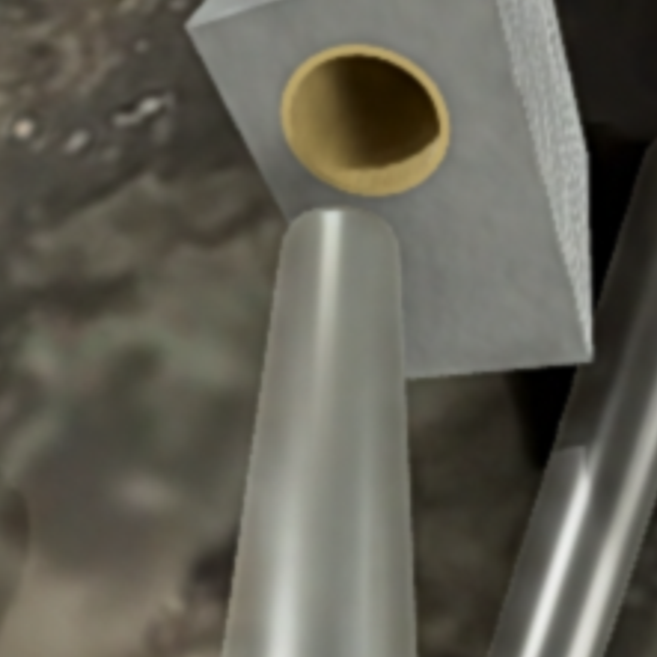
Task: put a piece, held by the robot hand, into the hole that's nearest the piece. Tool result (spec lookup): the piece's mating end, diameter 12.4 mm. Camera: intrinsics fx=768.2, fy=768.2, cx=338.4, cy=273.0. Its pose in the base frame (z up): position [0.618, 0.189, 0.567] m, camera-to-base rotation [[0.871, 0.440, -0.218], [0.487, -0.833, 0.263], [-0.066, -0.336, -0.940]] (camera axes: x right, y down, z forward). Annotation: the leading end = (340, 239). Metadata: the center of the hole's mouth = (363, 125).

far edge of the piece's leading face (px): (326, 273)
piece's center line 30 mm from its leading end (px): (323, 587)
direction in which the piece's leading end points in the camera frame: [0.04, -0.80, 0.60]
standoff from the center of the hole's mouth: 9 mm
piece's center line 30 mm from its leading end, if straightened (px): (235, 543)
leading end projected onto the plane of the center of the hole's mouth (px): (360, 181)
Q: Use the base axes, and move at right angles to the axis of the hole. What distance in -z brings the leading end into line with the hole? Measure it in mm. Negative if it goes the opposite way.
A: -6
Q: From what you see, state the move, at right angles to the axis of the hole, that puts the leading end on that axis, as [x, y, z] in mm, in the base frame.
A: [-1.0, 2.8, 5.6]
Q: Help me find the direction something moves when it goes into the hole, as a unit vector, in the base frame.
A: [-0.26, 0.84, -0.47]
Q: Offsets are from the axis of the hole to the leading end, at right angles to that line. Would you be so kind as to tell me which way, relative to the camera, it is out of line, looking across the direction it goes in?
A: Away from the camera
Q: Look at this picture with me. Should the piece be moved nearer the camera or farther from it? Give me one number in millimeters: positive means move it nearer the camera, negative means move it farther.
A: +6 mm
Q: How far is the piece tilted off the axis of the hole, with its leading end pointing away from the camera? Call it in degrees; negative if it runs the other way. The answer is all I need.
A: -8
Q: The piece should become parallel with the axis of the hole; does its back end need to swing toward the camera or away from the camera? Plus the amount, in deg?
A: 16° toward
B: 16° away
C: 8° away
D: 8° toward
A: D
